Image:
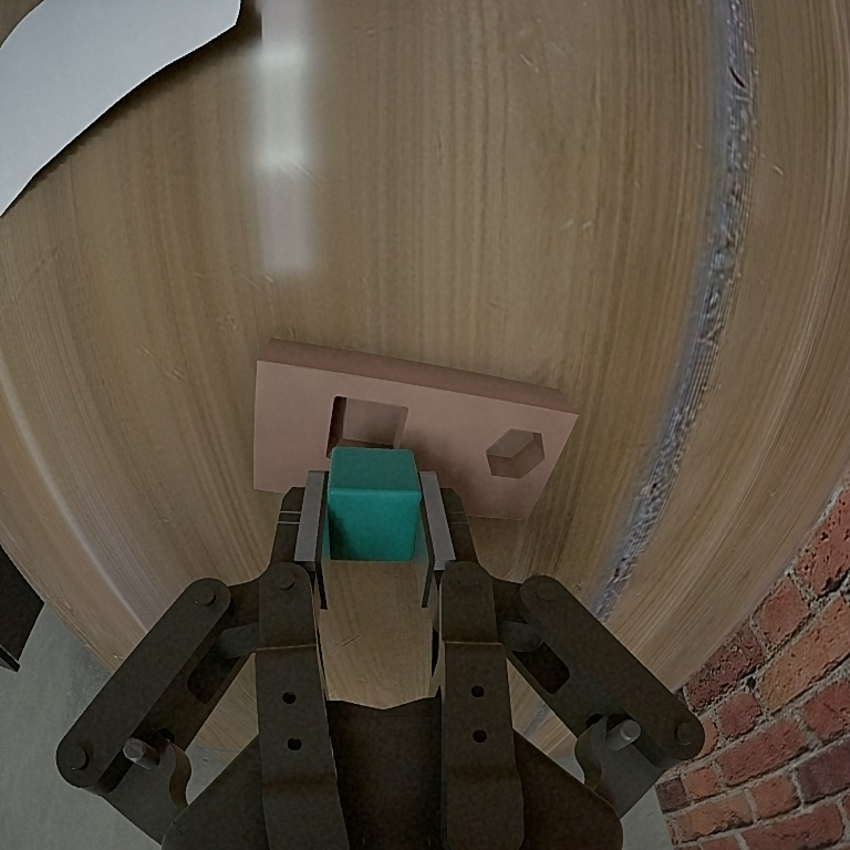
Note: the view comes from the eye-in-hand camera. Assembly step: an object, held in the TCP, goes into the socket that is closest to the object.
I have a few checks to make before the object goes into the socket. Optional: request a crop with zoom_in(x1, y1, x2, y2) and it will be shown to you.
zoom_in(230, 350, 490, 610)
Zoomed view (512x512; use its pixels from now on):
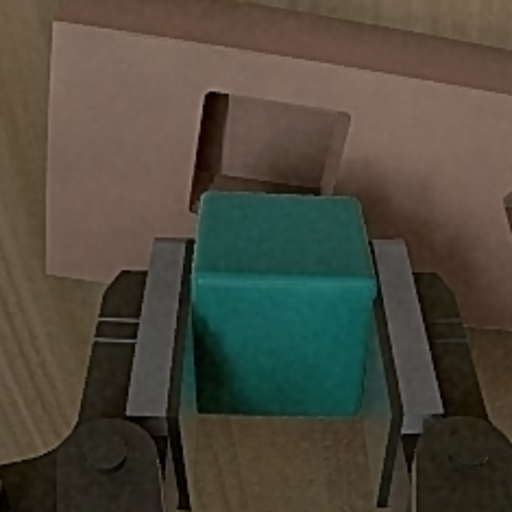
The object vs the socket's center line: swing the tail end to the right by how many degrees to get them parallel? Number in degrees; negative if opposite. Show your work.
Leading end at (276, 259)
20 mm back along its center line: (279, 331)
If it were straight, that would be at (277, 342)
The difference has a component of 2.3 px to the right
At about 6.54 px/mm, that's 2.3 / 6.54 = 0.4 mm
Its tail end leans asin(0.4 / 20) = 1° that way, so its leading end points to the left
So: -1
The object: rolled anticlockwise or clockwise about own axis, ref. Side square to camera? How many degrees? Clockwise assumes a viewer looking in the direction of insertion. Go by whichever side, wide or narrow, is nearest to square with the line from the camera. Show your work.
Across its leading end, its midline runs from (200, 256) to (352, 262)
Square to the camera, that would run from (200, 262) to (352, 257)
So it's rolled about 5° clockwise
So: 5° clockwise
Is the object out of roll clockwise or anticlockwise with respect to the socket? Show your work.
Across its leading end, its midline runs from (200, 256) to (352, 262)
Matched to the socket, that would run from (200, 249) to (351, 269)
So it's rolled about 6° anticlockwise
So: Anticlockwise
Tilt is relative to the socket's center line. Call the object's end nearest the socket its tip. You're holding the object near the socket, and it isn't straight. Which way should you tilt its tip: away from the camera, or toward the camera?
toward
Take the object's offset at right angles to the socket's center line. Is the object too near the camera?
No
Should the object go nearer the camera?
Yes
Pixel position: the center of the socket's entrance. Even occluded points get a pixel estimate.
(266, 165)
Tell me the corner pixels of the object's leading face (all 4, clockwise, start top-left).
(201, 187), (360, 194), (345, 323), (200, 319)
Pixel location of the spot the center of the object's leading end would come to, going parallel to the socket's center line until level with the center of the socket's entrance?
(276, 184)
